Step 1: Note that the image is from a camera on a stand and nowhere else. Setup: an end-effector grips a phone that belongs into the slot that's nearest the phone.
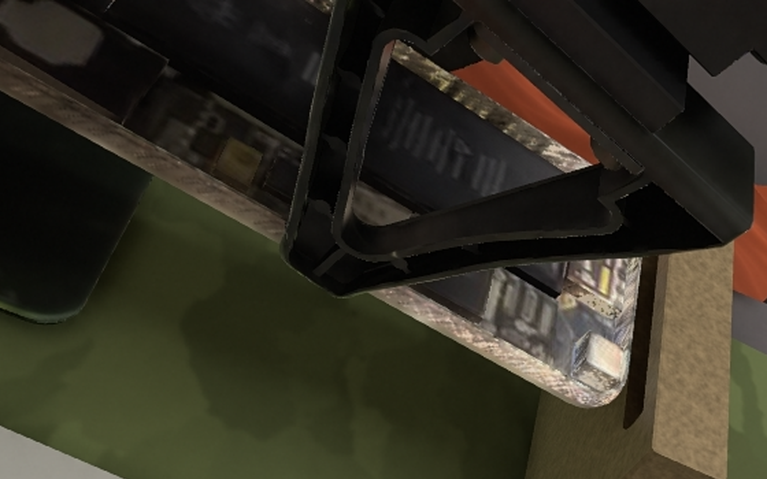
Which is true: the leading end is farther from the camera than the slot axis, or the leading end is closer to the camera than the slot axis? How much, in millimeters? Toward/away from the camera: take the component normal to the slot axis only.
0.9 mm farther

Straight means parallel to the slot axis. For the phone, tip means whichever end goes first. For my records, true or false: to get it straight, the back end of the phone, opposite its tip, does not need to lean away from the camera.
False

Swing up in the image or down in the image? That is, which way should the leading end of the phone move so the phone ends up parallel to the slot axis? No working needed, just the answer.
Up

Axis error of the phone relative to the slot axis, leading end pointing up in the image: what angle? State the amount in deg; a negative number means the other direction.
-5.3

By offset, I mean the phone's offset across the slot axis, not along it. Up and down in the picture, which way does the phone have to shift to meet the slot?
Up

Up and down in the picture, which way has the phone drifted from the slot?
Down

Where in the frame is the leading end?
[631, 306]

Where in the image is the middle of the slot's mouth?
[645, 305]

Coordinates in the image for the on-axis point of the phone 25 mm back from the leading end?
[533, 246]

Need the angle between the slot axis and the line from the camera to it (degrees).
73.0

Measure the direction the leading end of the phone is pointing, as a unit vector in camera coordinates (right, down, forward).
[0.82, 0.44, 0.36]

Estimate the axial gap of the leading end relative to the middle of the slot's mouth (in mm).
2.4

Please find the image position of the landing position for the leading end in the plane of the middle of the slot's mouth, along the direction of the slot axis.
[641, 311]
